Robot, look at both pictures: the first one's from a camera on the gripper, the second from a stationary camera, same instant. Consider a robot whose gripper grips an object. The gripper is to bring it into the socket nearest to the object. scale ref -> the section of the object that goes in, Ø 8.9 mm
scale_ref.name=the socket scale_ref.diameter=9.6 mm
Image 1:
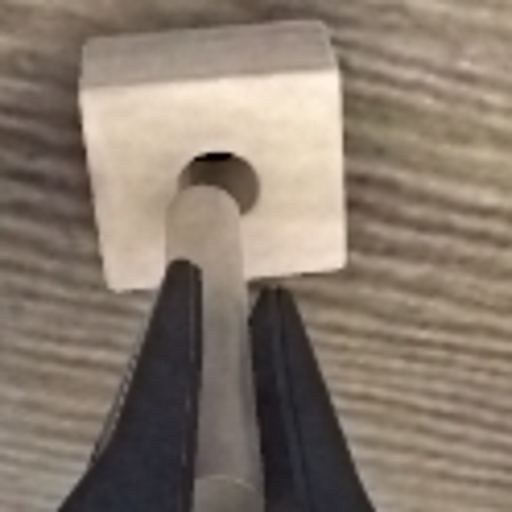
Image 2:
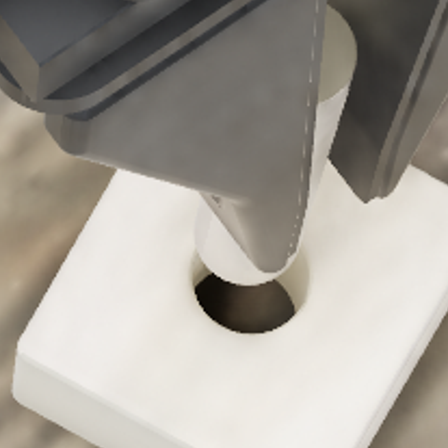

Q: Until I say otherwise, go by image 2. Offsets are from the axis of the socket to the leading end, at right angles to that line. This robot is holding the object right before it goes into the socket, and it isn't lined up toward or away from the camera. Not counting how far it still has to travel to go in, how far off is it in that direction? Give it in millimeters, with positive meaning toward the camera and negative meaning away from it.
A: -2.5 mm
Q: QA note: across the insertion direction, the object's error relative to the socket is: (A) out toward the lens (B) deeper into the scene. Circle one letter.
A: B
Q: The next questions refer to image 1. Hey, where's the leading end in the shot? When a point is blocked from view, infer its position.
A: (202, 214)
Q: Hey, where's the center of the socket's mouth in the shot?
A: (217, 189)
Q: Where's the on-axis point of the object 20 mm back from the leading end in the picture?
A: (207, 317)
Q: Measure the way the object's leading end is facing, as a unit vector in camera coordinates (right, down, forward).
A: [-0.05, -0.54, 0.84]
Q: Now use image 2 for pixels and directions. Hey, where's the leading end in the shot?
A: (246, 235)
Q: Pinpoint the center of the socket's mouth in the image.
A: (251, 274)
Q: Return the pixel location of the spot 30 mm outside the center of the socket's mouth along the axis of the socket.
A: (276, 171)
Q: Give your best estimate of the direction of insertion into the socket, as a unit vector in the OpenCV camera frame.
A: [-0.07, 0.28, 0.96]
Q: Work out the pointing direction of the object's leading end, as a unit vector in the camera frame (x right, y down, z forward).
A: [-0.07, 0.30, 0.95]
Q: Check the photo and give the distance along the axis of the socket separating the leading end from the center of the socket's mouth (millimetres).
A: 2.5 mm
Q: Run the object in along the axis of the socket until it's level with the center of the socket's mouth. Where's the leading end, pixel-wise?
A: (244, 243)
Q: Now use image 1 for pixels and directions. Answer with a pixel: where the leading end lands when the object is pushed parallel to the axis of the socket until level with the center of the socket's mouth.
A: (201, 203)
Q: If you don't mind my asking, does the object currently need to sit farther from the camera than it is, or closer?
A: closer
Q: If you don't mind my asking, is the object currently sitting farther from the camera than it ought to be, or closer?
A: farther
